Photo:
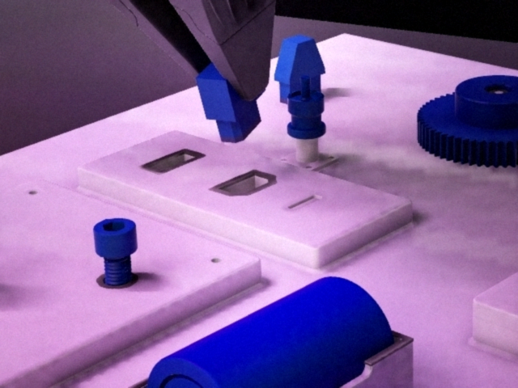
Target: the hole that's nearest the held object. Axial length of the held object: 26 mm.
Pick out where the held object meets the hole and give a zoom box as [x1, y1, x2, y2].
[150, 60, 340, 250]
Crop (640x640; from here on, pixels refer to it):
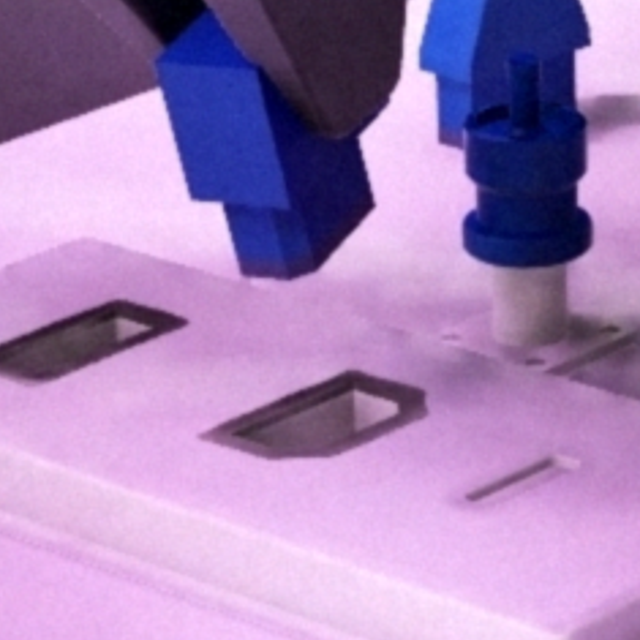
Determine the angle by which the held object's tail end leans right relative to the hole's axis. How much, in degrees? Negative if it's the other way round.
-10
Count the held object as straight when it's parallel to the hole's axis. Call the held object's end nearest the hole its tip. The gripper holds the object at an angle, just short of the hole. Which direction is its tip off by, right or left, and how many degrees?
Right, 10 degrees
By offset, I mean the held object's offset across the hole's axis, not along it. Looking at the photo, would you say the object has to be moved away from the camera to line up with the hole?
No
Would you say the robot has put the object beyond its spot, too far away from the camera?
Yes
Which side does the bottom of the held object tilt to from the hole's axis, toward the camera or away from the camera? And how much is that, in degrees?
Away, 10 degrees
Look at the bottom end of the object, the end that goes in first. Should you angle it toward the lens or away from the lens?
toward
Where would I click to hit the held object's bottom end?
(313, 236)
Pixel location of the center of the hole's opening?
(326, 418)
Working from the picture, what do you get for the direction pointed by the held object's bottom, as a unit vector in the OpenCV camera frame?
[0.21, 0.82, 0.53]
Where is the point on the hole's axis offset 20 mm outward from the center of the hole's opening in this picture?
(317, 237)
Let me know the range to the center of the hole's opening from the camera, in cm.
51.9 cm
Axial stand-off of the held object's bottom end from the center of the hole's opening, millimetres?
19.5 mm
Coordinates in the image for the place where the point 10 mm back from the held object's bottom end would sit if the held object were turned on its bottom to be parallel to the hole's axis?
(309, 143)
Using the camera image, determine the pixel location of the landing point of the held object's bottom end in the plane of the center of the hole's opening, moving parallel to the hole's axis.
(322, 412)
